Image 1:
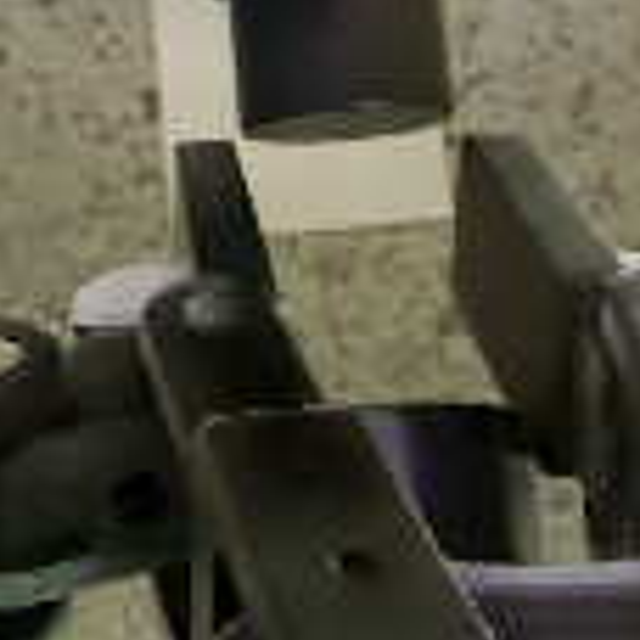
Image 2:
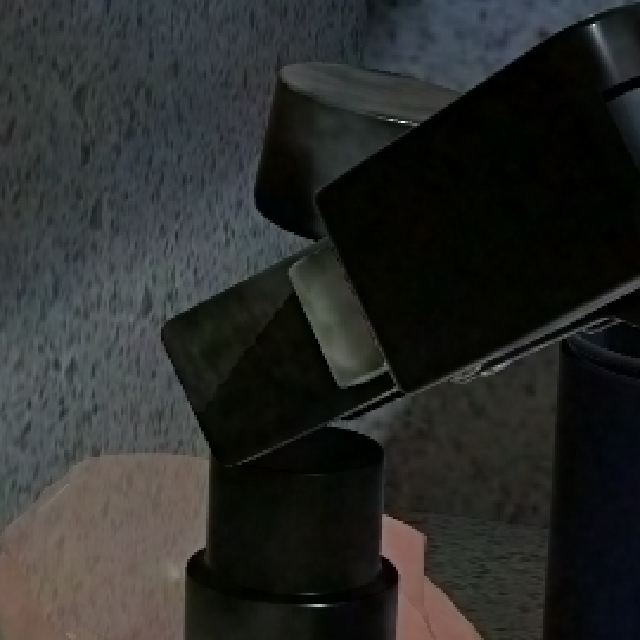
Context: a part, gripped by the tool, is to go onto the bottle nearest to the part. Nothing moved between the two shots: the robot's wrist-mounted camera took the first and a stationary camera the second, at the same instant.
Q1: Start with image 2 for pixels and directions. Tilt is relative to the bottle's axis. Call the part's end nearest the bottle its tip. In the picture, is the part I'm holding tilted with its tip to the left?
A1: Yes

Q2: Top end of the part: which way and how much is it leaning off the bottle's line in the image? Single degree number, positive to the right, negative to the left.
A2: 9°

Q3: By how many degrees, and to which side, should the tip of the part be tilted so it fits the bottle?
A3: 9° to the right

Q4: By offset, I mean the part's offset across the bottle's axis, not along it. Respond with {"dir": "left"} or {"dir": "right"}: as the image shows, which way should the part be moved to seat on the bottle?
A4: {"dir": "left"}

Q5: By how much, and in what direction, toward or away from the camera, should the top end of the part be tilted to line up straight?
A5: 2° away from the camera

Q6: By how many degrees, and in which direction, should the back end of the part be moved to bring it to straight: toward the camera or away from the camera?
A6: 2°, away from the camera

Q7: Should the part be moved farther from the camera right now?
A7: Yes

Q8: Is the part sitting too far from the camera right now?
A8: No
